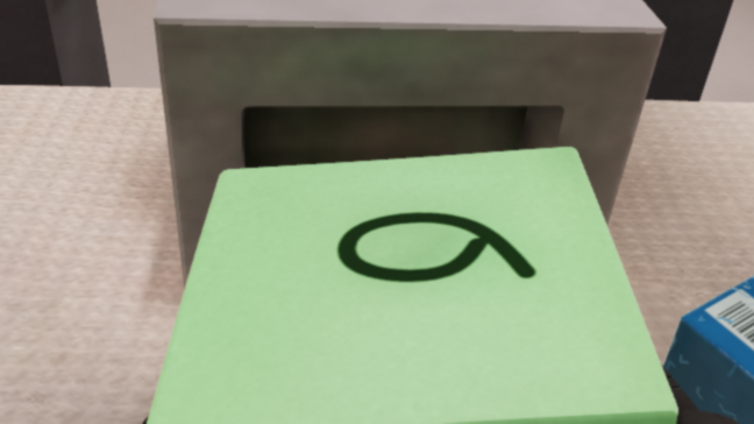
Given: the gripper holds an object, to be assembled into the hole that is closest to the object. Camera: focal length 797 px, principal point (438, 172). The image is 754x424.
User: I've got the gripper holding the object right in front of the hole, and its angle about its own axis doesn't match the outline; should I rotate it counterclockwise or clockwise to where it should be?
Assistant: Rotate it 7.4° clockwise.
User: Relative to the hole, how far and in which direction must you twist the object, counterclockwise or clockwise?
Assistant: Twist it 7.4° clockwise.
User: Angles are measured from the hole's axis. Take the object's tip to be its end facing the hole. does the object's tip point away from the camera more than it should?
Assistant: yes
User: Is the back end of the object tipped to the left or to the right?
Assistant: left
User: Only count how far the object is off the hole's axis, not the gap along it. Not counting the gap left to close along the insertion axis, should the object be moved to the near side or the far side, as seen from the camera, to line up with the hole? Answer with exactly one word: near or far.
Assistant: far
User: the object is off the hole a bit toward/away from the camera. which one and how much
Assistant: toward, 8 mm
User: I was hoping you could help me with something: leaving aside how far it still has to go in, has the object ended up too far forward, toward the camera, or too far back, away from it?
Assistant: forward
